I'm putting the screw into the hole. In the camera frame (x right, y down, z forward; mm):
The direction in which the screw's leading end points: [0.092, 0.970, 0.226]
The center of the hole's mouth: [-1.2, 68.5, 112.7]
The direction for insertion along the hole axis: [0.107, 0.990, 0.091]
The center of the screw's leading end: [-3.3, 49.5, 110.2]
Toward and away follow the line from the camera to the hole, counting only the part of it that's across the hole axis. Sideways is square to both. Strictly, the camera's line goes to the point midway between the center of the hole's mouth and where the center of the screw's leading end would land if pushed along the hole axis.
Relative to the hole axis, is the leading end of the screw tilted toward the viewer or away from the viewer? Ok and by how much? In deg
Away, 8°
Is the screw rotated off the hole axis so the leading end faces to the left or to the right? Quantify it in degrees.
0°
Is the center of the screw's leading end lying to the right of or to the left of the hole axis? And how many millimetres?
Left, 0.2 mm
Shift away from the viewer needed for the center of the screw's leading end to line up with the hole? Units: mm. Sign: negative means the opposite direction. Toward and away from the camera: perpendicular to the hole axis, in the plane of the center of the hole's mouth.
0.7
